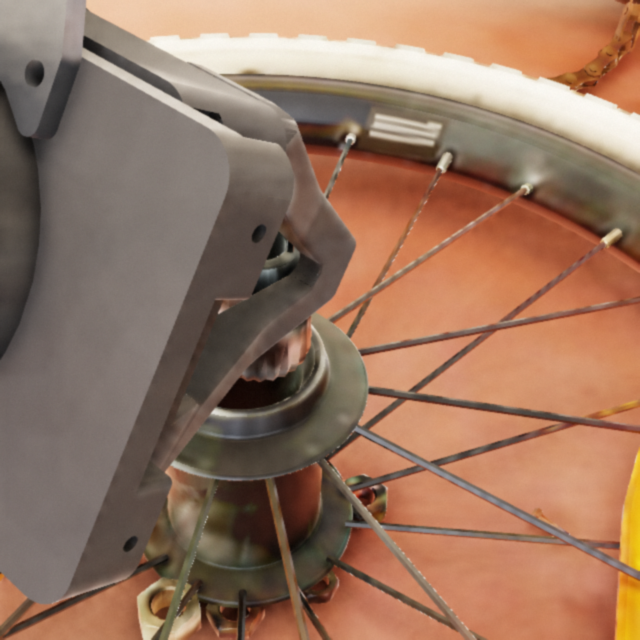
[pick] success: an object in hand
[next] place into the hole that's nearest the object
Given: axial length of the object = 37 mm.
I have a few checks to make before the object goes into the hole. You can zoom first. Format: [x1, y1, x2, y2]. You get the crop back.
[140, 160, 450, 470]
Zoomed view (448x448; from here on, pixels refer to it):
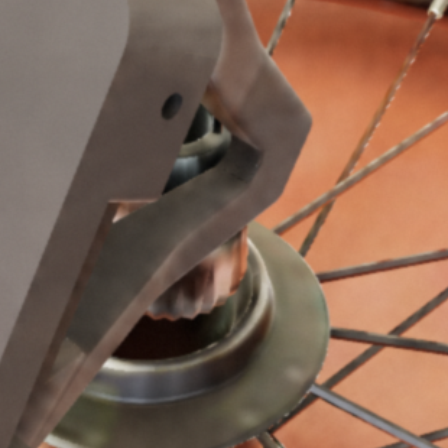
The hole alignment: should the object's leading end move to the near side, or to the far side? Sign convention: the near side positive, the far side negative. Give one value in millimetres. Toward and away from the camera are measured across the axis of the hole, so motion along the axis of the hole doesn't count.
-1.8
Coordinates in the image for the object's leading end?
[170, 273]
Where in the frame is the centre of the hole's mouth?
[147, 278]
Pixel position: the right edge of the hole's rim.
[255, 277]
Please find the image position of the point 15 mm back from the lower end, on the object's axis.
[171, 201]
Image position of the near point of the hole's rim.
[147, 358]
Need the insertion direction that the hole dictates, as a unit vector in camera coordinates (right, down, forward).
[-0.04, 0.73, 0.68]
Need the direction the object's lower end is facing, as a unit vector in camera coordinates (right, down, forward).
[-0.04, 0.74, 0.67]
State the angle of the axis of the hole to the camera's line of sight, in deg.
45°
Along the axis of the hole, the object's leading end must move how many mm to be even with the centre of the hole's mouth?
2.9 mm
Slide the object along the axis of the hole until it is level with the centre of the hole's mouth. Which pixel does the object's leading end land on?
[170, 286]
